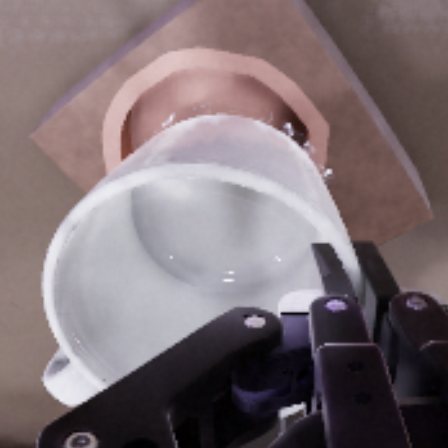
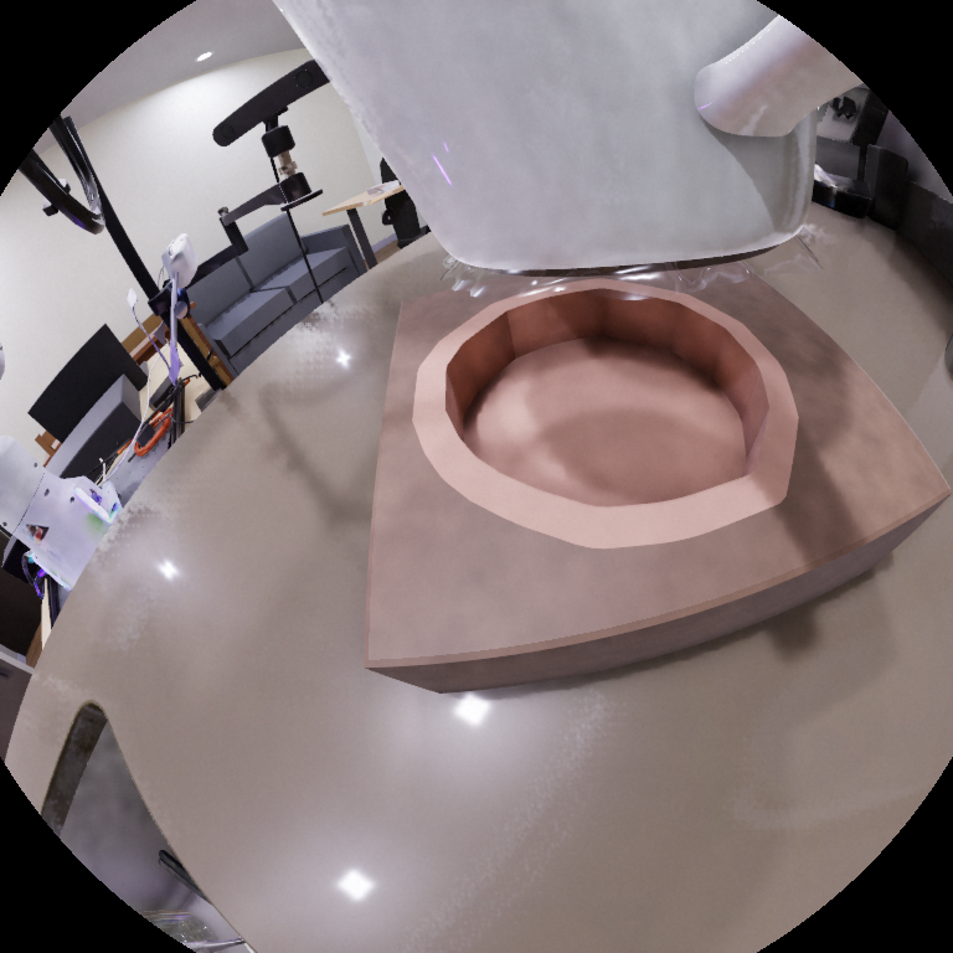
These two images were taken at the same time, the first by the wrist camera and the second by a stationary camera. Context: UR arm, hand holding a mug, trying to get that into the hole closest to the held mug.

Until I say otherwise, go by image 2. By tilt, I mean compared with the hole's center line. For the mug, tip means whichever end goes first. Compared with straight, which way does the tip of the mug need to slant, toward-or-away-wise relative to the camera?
Away from the camera

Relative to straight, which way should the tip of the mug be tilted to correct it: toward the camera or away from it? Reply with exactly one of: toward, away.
away

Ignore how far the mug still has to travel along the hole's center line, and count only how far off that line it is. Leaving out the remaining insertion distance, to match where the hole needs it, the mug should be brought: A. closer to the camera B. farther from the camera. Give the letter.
A

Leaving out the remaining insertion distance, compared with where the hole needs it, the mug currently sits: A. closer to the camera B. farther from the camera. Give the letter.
B

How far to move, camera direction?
7.5 mm toward the camera.

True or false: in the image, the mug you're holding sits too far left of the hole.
False

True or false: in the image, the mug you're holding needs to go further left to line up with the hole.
True

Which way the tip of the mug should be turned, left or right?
It should be turned to the left.

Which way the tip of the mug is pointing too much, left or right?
It points too much to the right.

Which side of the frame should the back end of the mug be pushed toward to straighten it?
Right
